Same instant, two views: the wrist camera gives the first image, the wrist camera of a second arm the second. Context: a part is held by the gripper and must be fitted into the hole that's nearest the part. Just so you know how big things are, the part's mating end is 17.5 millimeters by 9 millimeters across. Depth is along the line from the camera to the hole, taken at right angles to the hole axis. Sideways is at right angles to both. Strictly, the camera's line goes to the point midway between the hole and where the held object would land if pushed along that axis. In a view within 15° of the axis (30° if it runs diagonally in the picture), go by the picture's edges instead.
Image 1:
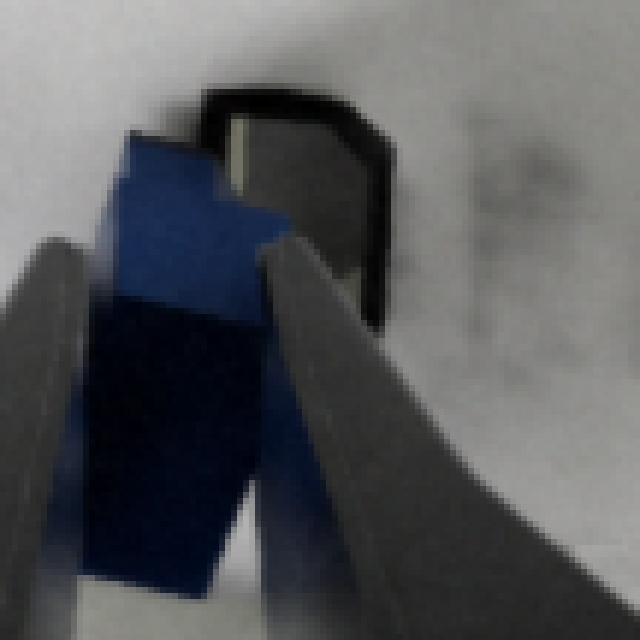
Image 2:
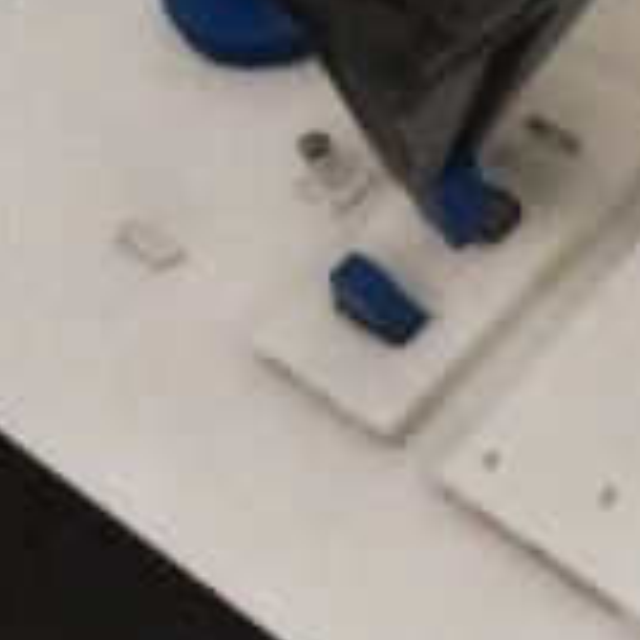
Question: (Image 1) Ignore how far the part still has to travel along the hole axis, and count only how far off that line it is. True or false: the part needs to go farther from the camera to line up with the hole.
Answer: False
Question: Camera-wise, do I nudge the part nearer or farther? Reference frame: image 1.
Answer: nearer
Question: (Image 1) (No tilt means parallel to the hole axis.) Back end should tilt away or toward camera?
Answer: away
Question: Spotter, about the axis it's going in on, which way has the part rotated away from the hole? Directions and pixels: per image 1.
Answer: Clockwise
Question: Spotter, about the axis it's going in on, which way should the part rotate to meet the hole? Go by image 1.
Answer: Counterclockwise
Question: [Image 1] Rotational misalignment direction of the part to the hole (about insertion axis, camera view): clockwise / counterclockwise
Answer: clockwise
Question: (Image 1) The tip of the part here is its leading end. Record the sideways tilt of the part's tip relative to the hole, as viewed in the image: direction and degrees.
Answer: Left, 11°
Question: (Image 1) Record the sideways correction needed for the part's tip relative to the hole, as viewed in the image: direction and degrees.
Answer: Right, 11°
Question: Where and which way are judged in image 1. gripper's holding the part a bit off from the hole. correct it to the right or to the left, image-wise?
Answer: to the right
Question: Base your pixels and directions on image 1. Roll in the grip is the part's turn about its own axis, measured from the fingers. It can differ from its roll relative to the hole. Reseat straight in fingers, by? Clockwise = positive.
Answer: -15°
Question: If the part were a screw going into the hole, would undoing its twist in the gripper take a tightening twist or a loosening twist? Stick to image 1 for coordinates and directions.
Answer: It would take a loosening twist of 15 degrees.
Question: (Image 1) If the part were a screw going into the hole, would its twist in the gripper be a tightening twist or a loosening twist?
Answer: It would be a tightening twist of 15 degrees.
